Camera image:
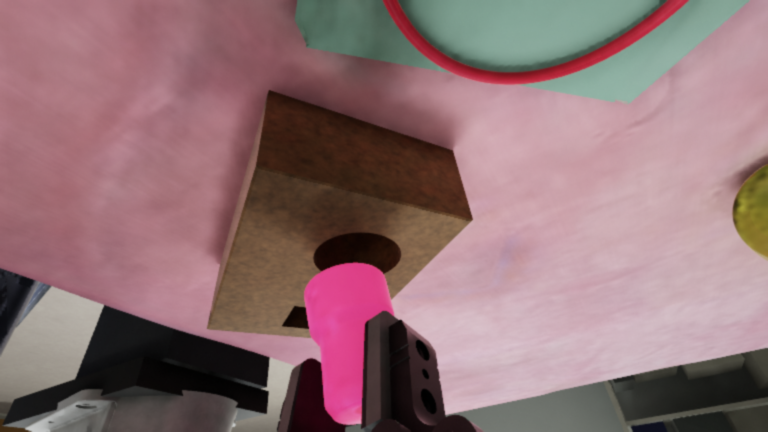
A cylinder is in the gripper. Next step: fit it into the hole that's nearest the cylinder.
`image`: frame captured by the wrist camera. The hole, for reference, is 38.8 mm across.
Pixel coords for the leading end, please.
x=344, y=285
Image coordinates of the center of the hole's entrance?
x=357, y=258
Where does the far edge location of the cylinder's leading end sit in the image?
x=346, y=305
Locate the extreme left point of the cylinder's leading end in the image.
x=304, y=292
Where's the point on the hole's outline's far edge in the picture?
x=358, y=279
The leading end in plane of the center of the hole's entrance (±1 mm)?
no
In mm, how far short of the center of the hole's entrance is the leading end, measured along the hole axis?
16 mm
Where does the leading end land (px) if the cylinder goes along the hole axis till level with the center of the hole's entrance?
x=344, y=251
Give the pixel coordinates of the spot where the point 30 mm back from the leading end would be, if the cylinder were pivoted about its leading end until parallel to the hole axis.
x=346, y=360
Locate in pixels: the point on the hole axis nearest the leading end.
x=359, y=291
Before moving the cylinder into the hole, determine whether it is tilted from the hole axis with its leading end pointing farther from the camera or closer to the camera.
farther
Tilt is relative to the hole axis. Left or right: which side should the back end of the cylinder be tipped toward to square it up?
Left
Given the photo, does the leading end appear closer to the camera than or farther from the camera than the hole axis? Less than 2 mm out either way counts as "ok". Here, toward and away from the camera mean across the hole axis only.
closer
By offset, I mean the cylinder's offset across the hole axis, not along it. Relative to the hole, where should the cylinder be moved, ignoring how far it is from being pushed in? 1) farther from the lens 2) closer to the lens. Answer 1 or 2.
1
